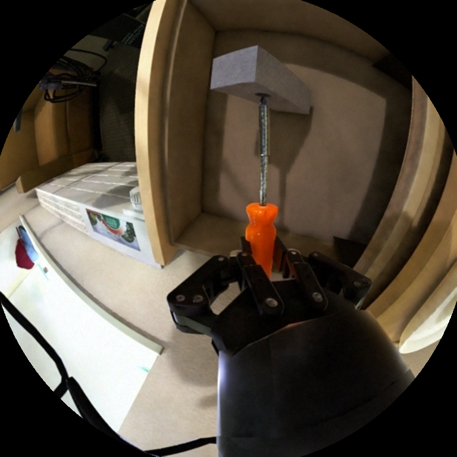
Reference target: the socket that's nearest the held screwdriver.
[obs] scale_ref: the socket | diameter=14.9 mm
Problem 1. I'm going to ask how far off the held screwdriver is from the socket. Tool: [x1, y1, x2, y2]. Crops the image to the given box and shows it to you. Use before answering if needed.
[210, 50, 310, 150]
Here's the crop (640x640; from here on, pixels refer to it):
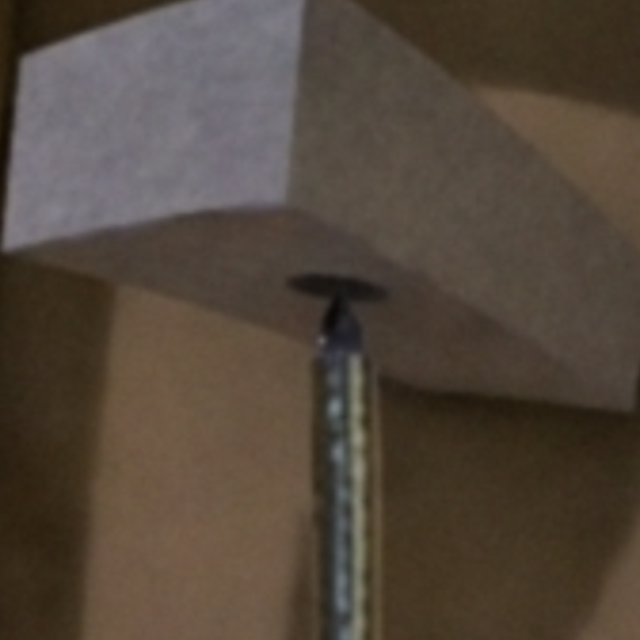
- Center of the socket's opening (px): (338, 288)
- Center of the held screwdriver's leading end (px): (340, 295)
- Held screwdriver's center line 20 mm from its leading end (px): (344, 419)
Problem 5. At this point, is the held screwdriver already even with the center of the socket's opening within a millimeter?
Yes
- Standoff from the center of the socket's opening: 0.3 mm
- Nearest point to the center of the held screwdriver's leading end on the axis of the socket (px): (338, 290)
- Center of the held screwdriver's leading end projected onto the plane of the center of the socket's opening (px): (340, 293)
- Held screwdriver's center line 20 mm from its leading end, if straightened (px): (326, 422)
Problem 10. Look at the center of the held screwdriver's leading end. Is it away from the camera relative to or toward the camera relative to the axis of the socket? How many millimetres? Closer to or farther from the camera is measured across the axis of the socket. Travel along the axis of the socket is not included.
Can't tell exactly from this view: somewhere between 6.0 mm toward and 5.0 mm away. I'd look again from closer, or from another side.
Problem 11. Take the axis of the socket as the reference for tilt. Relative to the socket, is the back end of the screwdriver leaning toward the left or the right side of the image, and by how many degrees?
Toward the right side, 7 degrees
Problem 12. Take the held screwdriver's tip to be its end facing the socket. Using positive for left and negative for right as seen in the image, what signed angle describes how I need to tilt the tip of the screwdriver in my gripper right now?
-7°
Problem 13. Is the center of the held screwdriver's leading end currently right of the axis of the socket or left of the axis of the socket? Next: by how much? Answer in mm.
0.2 mm right
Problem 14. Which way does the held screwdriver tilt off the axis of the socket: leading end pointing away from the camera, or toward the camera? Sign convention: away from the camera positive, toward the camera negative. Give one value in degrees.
10
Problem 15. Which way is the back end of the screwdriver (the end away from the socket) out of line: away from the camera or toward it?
Toward it
